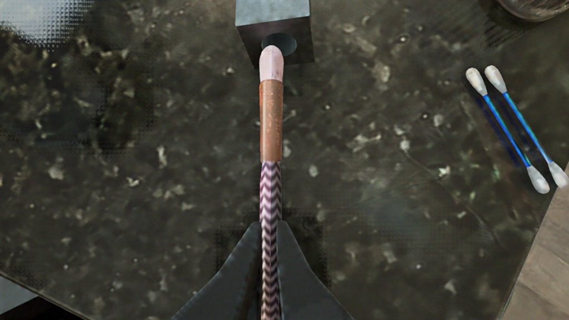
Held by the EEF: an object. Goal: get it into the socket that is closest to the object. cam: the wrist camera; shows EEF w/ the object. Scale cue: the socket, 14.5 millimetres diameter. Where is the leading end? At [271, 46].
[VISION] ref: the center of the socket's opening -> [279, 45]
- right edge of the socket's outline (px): [297, 45]
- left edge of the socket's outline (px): [261, 45]
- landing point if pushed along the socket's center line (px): [271, 39]
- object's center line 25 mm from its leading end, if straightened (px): [272, 102]
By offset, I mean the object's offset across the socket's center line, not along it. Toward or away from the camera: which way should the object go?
Away from the camera
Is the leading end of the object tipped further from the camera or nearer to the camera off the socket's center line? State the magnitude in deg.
10.0 degrees nearer
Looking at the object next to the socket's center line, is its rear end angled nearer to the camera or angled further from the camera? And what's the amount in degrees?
10.0 degrees further
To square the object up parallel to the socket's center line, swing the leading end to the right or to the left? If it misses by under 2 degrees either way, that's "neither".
neither
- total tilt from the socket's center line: 10.0 degrees
